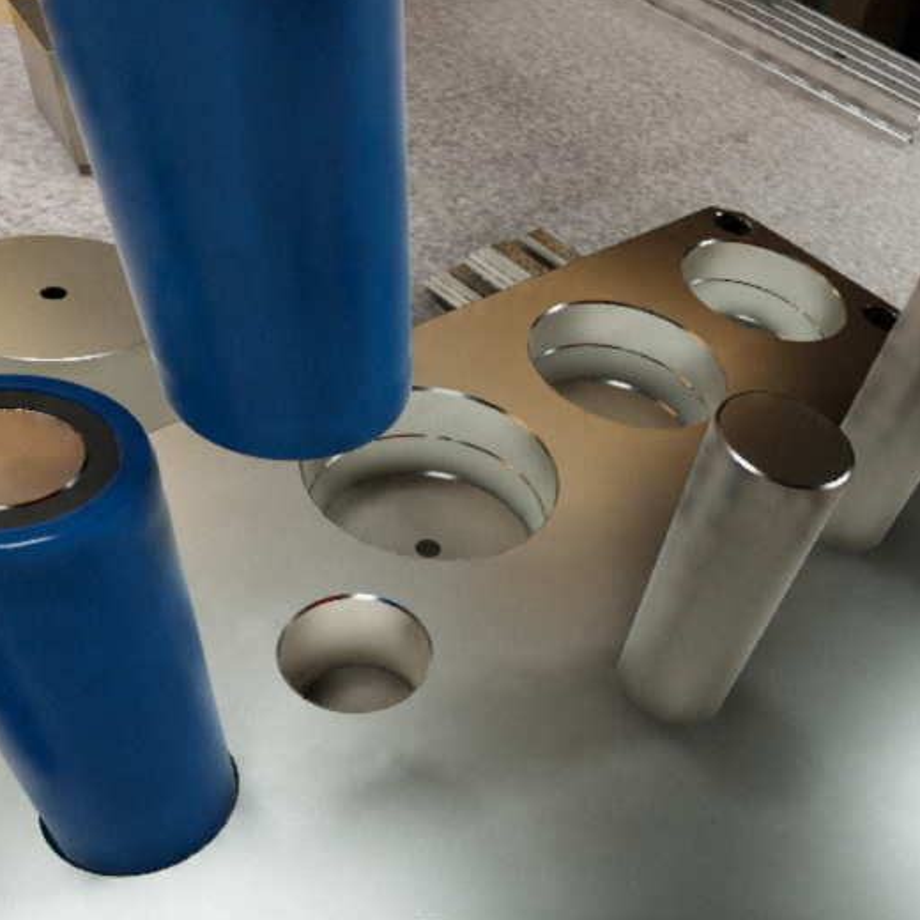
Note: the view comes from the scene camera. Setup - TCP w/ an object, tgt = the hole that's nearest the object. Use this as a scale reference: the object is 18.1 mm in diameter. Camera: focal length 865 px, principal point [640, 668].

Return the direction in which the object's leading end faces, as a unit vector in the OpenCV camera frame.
[-0.19, 0.54, 0.82]
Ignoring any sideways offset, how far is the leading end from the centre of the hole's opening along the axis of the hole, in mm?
49.1 mm
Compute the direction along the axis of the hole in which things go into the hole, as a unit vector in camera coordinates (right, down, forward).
[-0.24, 0.59, 0.77]
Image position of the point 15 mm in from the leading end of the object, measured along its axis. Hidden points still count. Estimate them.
[261, 191]
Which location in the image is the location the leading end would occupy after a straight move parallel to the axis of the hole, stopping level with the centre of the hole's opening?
[321, 722]
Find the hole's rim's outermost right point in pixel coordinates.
[429, 648]
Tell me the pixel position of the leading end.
[292, 382]
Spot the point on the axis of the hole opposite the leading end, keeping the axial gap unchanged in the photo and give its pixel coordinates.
[348, 307]
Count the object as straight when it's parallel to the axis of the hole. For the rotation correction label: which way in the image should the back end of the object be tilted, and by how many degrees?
Right, 3°
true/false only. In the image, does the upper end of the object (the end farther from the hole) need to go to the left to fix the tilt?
false
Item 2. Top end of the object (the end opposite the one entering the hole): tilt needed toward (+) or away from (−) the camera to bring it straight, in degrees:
-3°
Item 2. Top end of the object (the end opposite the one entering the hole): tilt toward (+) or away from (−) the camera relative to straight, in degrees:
3°
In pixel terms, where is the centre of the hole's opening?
[356, 651]
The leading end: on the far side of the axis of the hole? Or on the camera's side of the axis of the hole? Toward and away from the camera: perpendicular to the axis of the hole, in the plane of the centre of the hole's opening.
camera's side
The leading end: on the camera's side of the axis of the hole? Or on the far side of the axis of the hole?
camera's side
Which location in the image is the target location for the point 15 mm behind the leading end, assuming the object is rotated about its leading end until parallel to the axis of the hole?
[276, 186]
